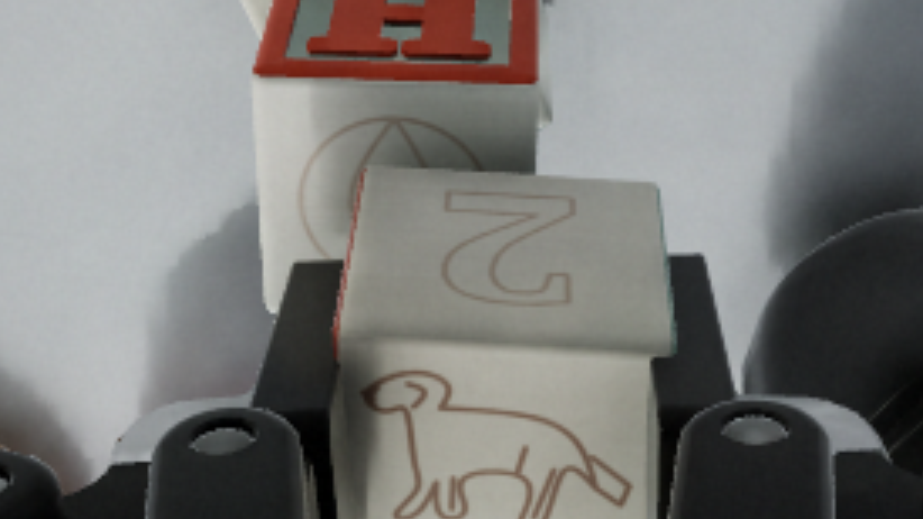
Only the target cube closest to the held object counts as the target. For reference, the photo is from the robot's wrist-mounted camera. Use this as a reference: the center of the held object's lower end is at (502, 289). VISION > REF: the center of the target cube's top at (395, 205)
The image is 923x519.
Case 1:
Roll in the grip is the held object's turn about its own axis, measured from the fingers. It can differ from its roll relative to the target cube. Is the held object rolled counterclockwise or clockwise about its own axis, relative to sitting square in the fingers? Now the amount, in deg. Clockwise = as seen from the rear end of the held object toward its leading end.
clockwise, 5.3°
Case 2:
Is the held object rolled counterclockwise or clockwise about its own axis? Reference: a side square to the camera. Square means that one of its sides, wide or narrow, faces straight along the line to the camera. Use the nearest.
clockwise
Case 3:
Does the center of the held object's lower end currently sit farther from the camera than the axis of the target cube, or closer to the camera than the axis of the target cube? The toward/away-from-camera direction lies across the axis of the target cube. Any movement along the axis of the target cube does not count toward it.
farther
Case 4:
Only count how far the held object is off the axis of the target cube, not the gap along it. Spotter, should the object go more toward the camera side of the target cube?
Yes
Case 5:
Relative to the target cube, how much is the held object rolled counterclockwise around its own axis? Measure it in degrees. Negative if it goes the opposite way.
-1.6
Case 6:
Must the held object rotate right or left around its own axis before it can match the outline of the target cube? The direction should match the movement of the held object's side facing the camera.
left
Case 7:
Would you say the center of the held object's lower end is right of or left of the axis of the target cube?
right
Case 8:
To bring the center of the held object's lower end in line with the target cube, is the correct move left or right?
left
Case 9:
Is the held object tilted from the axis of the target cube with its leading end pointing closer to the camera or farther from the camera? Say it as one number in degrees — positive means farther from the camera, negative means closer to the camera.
1.5
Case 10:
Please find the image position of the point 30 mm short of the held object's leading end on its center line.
(498, 464)
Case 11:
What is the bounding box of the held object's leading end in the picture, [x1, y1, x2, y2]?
[357, 160, 661, 407]
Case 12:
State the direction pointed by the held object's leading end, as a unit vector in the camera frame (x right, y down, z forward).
[0.02, -0.54, 0.84]
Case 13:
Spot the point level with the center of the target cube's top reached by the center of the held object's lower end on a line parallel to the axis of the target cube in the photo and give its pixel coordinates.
(503, 269)
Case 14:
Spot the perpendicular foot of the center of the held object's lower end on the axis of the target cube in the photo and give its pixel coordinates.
(393, 224)
